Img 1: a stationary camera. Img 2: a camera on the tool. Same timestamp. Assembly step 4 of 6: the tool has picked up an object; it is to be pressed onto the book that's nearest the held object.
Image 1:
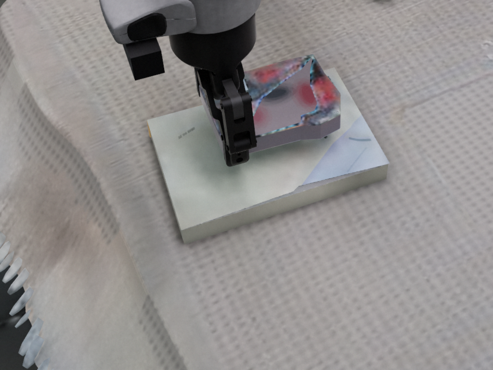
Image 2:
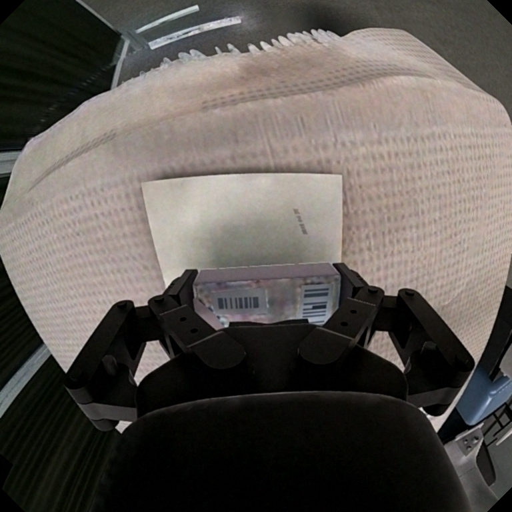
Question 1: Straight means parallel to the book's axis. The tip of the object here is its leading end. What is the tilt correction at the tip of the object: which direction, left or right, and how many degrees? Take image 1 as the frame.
Left, 2°
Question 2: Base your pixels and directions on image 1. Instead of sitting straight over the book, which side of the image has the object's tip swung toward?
Right
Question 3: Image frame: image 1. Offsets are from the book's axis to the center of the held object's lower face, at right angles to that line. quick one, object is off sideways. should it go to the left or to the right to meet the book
to the left
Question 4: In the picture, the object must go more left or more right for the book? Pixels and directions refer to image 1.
More left
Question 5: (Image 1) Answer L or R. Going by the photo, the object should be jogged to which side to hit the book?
L
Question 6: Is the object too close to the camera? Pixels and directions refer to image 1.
No.
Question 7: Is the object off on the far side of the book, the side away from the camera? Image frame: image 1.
Yes
